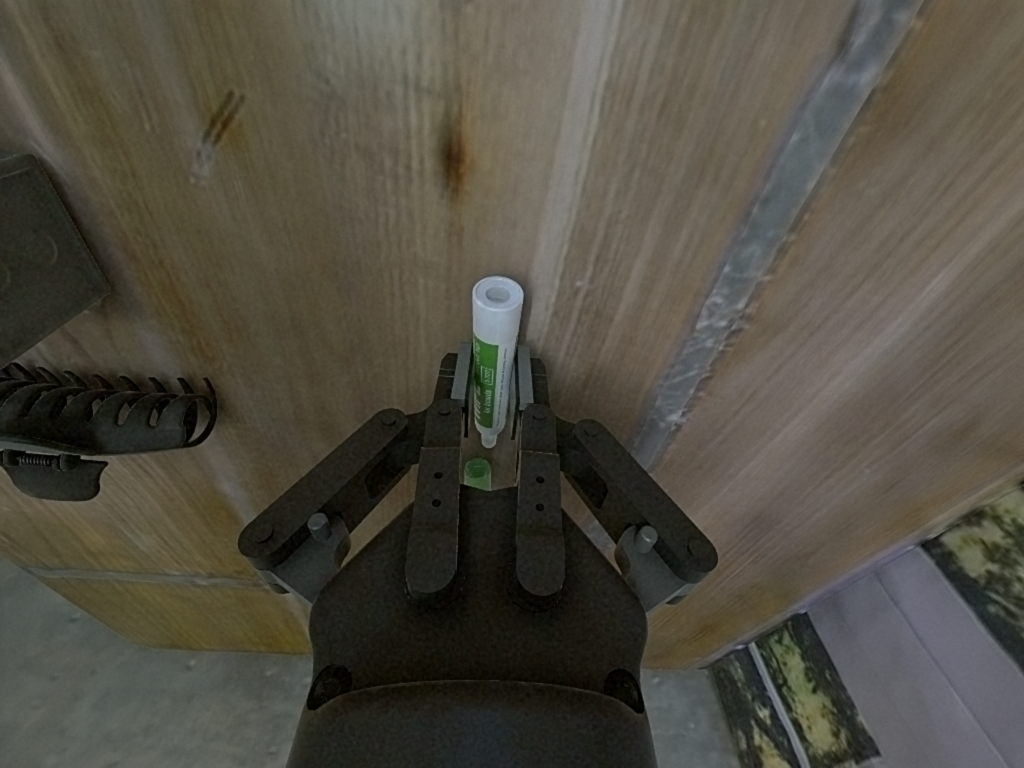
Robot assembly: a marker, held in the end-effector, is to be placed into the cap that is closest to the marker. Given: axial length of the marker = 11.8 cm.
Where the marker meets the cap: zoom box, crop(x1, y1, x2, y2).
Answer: crop(440, 400, 540, 500)
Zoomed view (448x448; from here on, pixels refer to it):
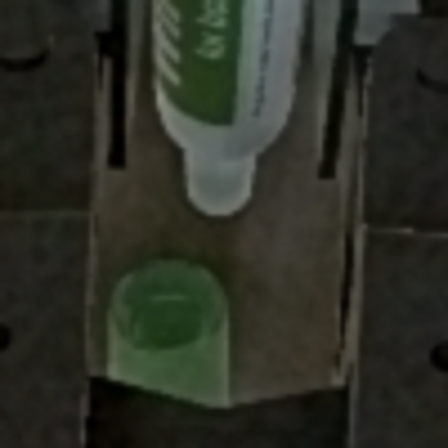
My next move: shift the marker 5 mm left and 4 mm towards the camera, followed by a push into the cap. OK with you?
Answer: Not yet. Tilt the marker's back end 11° away from the camera, pivoting on its leading end. Then make that move, and slide it straight in.
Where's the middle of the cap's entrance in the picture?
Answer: (168, 305)
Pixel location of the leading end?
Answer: (210, 214)
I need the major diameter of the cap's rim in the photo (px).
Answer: 101 px
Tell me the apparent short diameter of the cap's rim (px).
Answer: 83 px
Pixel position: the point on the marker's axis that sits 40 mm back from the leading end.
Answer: (219, 48)
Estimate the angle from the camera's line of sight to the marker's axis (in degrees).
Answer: 28°
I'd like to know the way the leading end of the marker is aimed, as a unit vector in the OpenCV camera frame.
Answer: [-0.08, 0.59, 0.80]
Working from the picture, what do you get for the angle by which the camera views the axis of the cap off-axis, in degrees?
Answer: 36°
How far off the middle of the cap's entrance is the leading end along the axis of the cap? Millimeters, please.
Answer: 14 mm
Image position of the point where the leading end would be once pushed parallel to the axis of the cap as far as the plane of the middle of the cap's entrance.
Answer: (208, 278)
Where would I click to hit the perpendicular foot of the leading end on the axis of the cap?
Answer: (168, 241)
